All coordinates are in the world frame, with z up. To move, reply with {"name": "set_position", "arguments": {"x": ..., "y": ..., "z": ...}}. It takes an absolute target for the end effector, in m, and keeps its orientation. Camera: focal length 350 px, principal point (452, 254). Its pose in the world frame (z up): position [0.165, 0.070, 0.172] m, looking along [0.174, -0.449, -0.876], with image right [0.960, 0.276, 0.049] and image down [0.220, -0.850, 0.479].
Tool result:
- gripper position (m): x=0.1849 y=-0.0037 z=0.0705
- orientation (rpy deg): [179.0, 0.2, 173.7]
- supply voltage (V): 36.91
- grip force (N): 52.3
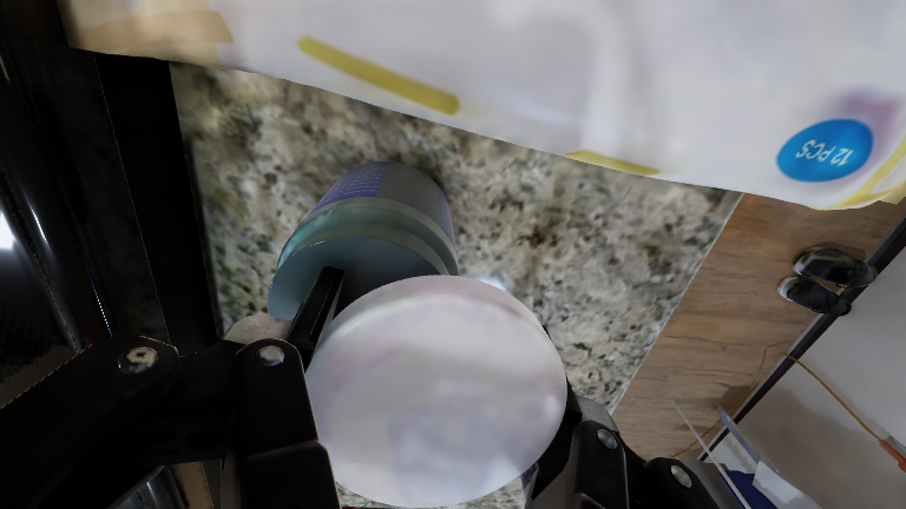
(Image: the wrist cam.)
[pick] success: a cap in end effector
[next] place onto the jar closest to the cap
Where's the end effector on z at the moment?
0.0705 m
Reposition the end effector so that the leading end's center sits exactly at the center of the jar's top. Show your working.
Now at x=0.1849 y=-0.0037 z=0.0705
Move by x=-0.0232 y=-0.0008 z=-0.0225
x: 0.1849 - 0.0232 = 0.1617
y: -0.0037 - 0.0008 = -0.0045
z: 0.0705 - 0.0225 = 0.0480
So: {"name": "set_position", "arguments": {"x": 0.1617, "y": -0.0045, "z": 0.0480}}
